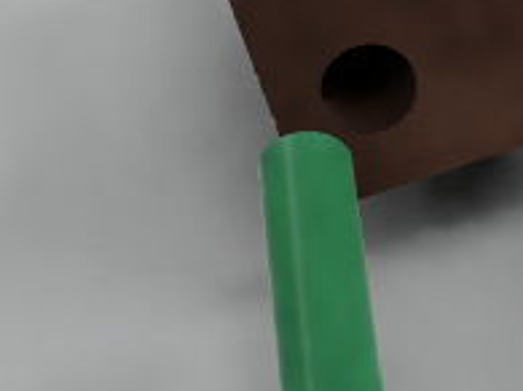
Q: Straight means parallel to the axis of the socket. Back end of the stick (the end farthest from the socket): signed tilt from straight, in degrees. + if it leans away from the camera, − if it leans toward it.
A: 18°
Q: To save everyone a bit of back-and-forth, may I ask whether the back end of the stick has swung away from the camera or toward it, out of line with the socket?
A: Away
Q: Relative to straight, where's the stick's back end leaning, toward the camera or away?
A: It's leaning away from the camera.
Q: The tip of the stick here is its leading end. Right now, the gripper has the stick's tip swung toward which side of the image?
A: Right
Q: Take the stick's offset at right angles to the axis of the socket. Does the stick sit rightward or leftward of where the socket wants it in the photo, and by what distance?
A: Leftward, 7.0 mm
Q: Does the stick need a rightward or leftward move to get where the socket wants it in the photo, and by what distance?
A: Rightward, 7.0 mm
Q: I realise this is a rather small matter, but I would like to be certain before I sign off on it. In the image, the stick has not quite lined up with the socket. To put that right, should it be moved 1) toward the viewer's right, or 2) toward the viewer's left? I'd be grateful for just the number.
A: 1
